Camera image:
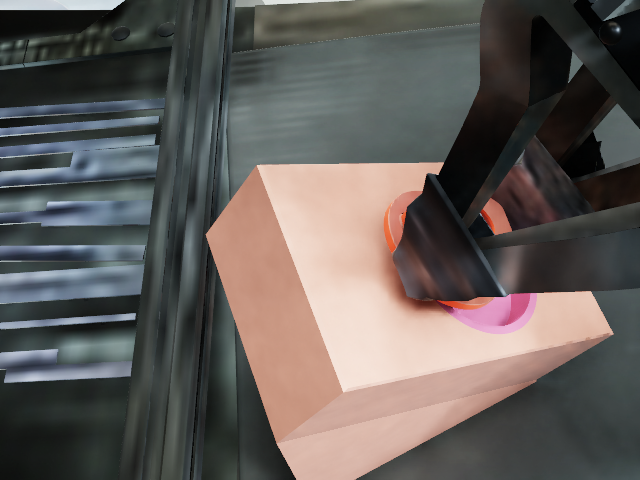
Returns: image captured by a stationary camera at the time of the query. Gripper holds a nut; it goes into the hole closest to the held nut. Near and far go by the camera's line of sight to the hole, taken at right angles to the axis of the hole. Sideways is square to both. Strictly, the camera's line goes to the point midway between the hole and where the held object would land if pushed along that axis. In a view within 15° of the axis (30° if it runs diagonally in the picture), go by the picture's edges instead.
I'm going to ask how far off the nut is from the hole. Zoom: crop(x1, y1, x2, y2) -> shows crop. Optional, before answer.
crop(200, 60, 590, 450)
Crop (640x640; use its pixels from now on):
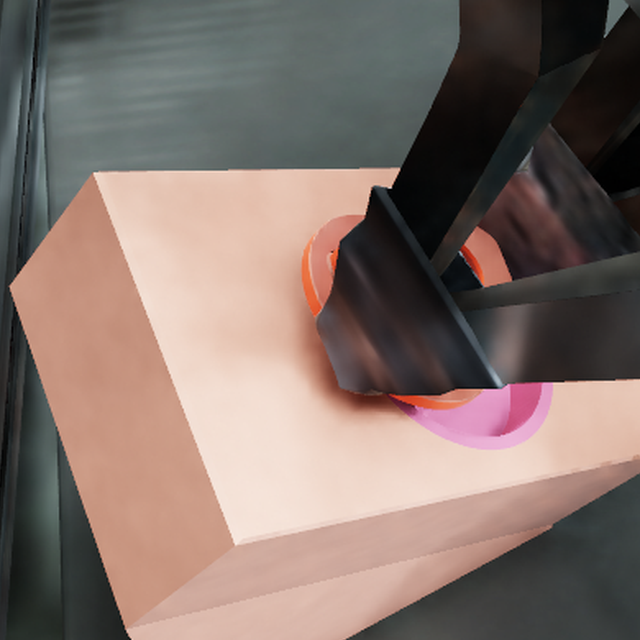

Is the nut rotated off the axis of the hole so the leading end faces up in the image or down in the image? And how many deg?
3° down

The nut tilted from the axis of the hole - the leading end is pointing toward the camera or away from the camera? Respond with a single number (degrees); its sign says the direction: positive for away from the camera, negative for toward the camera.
-5

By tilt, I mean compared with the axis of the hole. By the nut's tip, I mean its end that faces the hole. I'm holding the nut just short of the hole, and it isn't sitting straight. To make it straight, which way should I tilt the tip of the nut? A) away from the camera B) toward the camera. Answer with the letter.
A

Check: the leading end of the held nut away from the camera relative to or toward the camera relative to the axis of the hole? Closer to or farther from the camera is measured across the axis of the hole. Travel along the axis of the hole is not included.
Toward

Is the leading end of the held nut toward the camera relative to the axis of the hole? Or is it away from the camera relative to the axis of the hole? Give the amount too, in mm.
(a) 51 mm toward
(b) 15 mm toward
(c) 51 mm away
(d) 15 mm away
b

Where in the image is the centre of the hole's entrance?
(448, 329)

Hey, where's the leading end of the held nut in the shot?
(394, 314)

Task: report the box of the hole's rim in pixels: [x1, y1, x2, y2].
[349, 230, 542, 436]

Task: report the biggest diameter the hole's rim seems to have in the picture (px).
239

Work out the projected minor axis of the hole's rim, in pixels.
150

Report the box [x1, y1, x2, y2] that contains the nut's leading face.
[298, 224, 484, 411]

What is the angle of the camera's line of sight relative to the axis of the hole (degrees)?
51

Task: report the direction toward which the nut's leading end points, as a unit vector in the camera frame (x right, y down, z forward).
[-0.50, 0.58, 0.64]

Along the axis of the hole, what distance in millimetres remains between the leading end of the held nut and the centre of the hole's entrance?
6 mm

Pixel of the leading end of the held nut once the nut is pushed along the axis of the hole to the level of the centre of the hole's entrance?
(371, 334)
